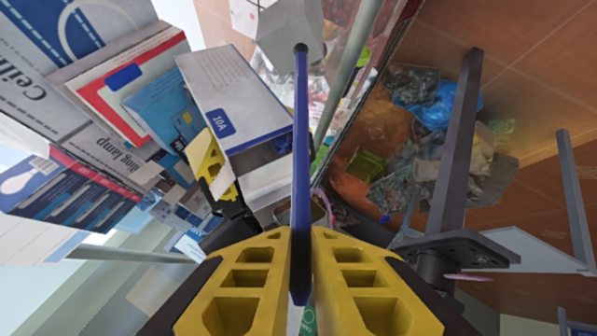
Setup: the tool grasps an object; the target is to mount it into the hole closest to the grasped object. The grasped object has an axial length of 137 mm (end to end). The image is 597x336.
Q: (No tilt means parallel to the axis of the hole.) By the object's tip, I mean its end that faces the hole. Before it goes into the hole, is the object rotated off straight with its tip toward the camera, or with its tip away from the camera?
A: It's rotated with its tip toward the camera.
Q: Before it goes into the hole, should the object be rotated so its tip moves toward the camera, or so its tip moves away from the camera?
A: It should be rotated so its tip moves away from the camera.
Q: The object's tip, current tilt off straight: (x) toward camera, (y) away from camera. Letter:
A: x
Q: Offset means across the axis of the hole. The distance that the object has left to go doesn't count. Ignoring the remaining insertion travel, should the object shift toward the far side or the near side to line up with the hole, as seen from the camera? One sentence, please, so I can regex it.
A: It should shift toward the far side.
